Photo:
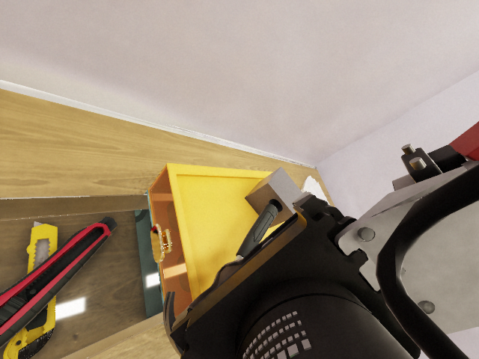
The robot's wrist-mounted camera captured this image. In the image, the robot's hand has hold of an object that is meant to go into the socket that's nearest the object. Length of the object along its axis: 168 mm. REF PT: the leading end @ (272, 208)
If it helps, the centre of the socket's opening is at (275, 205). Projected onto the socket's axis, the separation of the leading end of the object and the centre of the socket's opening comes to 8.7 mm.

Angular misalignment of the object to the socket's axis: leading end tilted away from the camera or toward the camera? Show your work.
If it were straight, the object would be seen about 40° from end-on
It's seen about 46° from end-on
Its rear end leans 46 - 40 = 6° away from the camera, so its leading end points toward the camera
Answer: Toward
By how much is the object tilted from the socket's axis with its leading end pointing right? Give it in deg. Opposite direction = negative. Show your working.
Leading end at (272, 208)
50 mm back along its center line: (255, 235)
If it were straight, that would be at (257, 232)
The difference has a component of 0.6 px left
At about 0.91 px/mm, that's 0.6 / 0.91 = 0.7 mm
Its rear end leans asin(0.7 / 50) = 1° that way, so its leading end points right
Answer: 1
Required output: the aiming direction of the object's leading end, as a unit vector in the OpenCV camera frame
[0.52, -0.50, 0.70]
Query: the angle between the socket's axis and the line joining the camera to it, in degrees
39°
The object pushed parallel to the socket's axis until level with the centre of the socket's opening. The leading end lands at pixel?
(274, 205)
